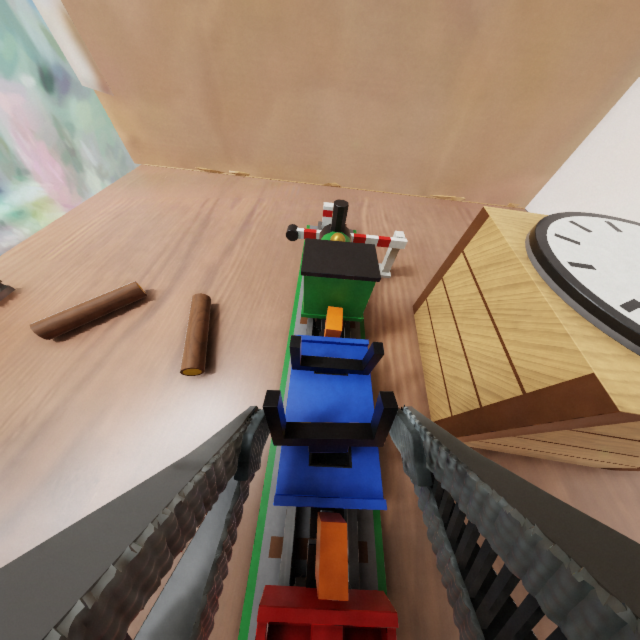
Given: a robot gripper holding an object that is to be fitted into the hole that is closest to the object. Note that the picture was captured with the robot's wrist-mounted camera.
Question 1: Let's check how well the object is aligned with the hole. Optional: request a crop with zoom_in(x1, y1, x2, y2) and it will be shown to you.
zoom_in(240, 370, 390, 520)
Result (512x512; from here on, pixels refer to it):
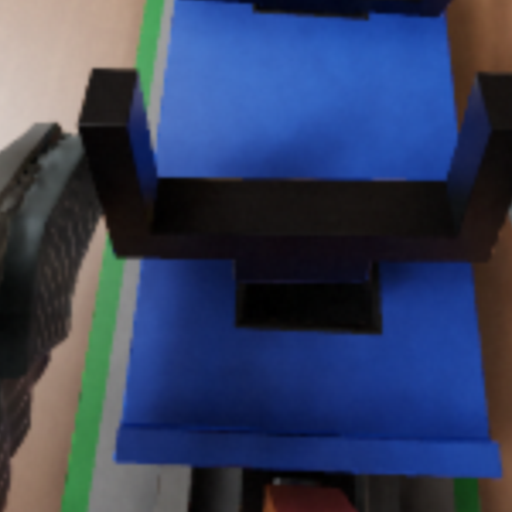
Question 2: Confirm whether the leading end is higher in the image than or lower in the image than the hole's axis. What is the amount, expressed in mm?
3.3 mm higher
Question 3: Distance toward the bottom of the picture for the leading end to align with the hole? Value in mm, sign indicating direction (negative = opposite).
3.3
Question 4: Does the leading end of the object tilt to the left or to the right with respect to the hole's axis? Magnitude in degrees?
4° right
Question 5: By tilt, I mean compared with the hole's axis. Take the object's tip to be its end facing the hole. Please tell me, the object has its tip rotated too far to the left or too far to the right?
Too far to the right.
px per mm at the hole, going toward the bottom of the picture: 7.2
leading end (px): (299, 259)
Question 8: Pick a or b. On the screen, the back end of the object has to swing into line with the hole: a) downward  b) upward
a
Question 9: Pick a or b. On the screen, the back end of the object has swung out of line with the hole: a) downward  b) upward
b
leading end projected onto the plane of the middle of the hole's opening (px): (293, 263)
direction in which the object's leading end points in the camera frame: [0.00, 0.81, 0.58]
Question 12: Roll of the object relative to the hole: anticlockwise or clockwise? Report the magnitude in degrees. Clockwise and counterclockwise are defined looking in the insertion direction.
1° anticlockwise
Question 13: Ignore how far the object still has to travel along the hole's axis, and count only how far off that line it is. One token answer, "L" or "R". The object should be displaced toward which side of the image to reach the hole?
R
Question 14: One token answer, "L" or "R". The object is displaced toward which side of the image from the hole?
L
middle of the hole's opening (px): (308, 287)
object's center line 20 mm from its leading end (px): (302, 194)
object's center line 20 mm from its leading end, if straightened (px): (315, 250)
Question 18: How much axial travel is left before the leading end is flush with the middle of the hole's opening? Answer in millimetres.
Hard to tell from nearly end-on: roughly 8 to 23 mm. A side view would help.
